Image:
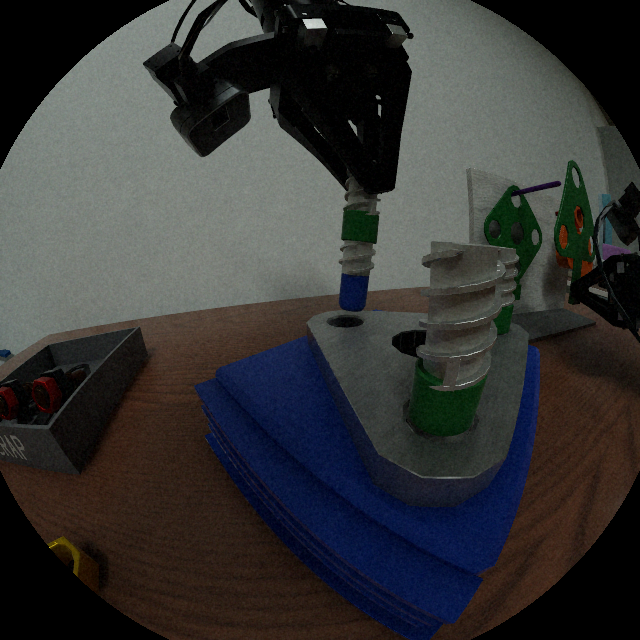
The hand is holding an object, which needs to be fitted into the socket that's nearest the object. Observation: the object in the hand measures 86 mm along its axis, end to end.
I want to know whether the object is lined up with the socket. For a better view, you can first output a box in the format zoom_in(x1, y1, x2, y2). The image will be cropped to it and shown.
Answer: zoom_in(290, 220, 430, 360)
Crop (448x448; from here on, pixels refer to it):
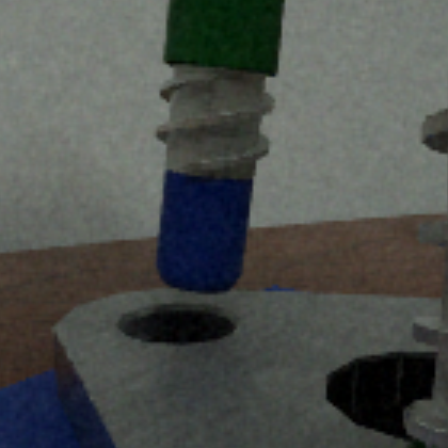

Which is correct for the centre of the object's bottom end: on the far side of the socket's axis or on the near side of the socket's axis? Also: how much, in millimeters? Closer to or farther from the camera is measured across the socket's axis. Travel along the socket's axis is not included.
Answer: 1.6 mm to the near side

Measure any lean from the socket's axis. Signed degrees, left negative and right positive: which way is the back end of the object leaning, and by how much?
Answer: +8°

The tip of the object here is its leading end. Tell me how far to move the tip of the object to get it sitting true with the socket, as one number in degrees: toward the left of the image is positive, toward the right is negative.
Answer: -8°

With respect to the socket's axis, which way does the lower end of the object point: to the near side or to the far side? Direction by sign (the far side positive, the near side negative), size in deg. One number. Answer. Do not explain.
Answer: -2

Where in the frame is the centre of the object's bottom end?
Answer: (196,284)

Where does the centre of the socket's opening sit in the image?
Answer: (179,322)

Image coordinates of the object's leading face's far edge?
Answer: (195,275)

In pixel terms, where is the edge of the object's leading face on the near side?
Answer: (197,294)

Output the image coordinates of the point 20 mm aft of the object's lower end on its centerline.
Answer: (209,175)

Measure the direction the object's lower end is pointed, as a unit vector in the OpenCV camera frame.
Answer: [-0.08, 0.95, 0.29]

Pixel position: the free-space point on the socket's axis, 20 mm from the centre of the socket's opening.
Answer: (176,216)

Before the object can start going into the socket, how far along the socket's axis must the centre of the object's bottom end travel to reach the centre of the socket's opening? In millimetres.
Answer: 7.7 mm

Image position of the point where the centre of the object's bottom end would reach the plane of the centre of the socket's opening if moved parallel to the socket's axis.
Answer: (197,324)

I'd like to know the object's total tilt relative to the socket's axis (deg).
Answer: 8
